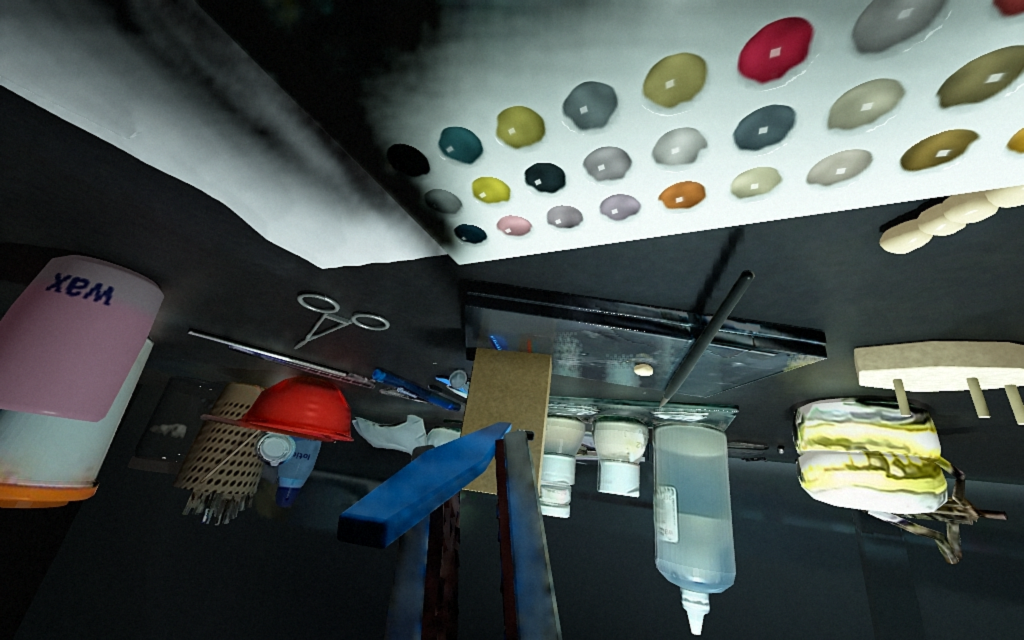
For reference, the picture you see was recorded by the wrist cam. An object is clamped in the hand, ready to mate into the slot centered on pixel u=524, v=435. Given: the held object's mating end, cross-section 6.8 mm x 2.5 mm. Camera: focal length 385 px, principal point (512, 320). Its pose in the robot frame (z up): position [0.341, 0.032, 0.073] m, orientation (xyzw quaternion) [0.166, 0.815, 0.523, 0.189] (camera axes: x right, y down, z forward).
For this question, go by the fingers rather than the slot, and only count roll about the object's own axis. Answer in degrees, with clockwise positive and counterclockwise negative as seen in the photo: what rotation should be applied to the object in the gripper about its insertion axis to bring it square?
-11°
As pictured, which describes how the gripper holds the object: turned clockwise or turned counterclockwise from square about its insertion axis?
It's held turned clockwise from square.
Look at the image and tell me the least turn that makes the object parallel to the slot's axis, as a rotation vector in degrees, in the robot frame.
[11, -4, 3]
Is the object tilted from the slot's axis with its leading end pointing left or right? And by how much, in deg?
Left, 1°
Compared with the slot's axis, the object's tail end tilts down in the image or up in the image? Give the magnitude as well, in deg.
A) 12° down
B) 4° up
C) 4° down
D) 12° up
A
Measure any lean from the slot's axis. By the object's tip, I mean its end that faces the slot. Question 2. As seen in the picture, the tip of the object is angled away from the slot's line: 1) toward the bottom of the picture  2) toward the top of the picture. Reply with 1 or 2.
2
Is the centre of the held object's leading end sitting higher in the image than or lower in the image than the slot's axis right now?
Higher
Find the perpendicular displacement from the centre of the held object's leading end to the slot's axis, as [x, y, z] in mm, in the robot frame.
[-7.5, 3.0, 1.8]
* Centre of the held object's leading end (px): (504, 425)
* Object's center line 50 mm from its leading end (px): (488, 436)
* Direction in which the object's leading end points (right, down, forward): [0.08, 0.20, 0.98]
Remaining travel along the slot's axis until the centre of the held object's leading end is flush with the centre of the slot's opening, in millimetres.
Hard to tell from nearly end-on: roughly 0 to 15 mm. A side view would help.
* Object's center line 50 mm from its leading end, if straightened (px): (485, 402)
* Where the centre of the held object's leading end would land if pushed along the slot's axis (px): (508, 428)
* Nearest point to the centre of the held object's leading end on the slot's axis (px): (522, 431)
